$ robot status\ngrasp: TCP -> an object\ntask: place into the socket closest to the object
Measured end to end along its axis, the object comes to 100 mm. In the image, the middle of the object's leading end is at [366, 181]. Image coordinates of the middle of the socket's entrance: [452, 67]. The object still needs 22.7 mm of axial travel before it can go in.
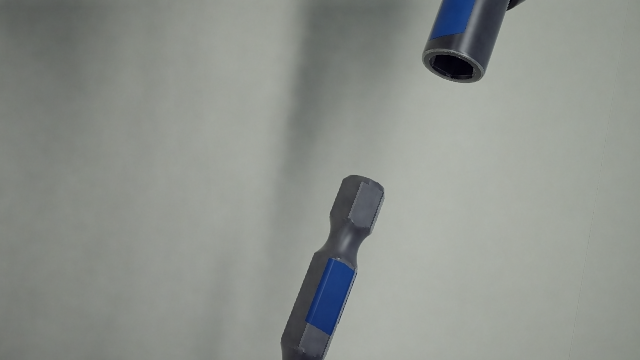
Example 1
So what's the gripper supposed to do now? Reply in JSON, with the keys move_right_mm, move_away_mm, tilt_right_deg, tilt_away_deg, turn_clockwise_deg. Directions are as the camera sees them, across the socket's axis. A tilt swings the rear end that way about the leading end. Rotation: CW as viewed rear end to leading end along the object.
{"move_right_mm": 6.3, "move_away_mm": 2.0, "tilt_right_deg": 1, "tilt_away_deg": -1, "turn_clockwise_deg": 0}
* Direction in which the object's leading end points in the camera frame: [0.36, -0.91, 0.22]
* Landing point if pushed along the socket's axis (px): [415, 48]
